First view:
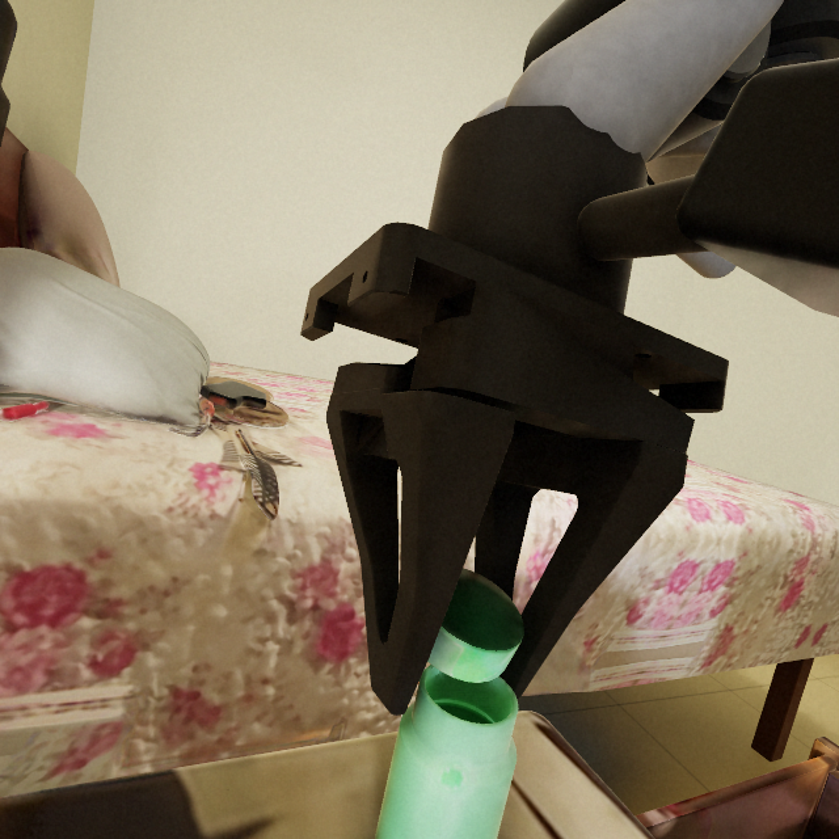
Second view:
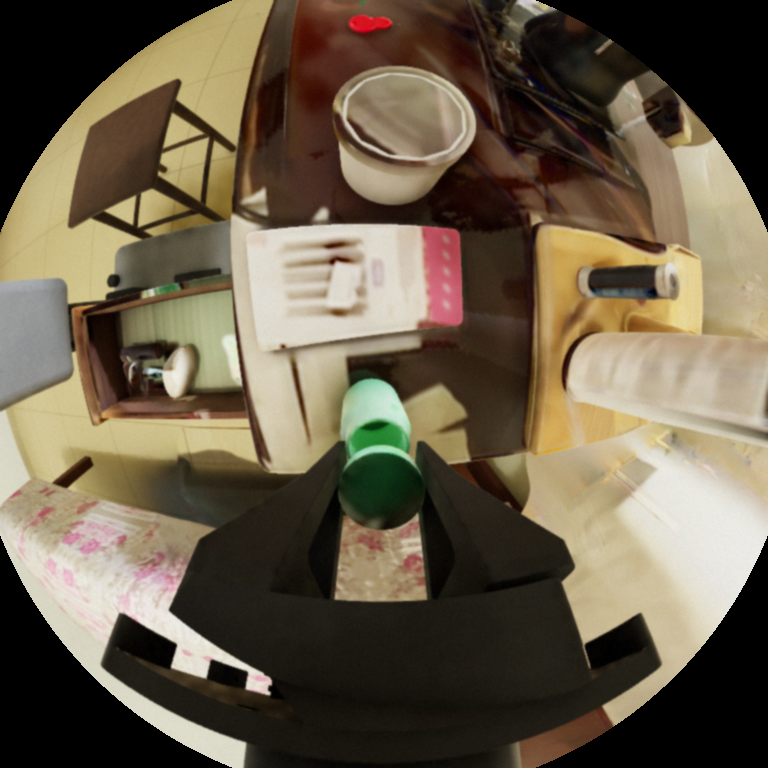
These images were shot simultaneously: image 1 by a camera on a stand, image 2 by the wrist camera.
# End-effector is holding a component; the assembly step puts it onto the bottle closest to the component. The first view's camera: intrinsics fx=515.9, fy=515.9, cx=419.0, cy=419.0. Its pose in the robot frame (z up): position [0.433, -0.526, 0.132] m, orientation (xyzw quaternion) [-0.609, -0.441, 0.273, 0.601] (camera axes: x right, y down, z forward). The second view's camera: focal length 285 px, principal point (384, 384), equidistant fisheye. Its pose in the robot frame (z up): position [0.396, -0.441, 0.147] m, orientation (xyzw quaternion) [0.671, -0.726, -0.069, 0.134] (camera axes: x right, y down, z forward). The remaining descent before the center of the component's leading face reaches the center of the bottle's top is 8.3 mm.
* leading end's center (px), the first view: (455, 635)
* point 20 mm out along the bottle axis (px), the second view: (383, 478)
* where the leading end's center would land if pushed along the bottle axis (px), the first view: (448, 663)
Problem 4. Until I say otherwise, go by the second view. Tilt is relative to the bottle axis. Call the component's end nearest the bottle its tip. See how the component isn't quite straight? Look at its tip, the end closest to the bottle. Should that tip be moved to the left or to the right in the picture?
Left
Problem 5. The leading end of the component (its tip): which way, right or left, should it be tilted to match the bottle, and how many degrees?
Left, 2.5°
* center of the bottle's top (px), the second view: (378, 448)
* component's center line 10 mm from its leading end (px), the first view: (470, 606)
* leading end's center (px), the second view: (381, 482)
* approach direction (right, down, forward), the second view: [-0.10, -0.28, 0.95]
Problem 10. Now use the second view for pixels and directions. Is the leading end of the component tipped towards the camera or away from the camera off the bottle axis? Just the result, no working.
away
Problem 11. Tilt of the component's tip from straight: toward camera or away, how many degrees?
Away, 15.9°
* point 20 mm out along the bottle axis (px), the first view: (486, 615)
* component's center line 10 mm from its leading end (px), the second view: (381, 492)
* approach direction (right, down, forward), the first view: [-0.20, 0.97, 0.13]
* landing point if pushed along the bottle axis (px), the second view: (379, 470)
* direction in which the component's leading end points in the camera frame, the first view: [-0.37, 0.87, 0.33]
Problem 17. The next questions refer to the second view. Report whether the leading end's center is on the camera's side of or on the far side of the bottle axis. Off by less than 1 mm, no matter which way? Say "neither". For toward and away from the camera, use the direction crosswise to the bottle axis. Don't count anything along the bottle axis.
far side
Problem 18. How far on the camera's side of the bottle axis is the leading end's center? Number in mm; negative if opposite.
-10.3
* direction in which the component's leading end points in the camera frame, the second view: [-0.02, -0.02, 1.00]
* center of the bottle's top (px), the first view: (468, 689)
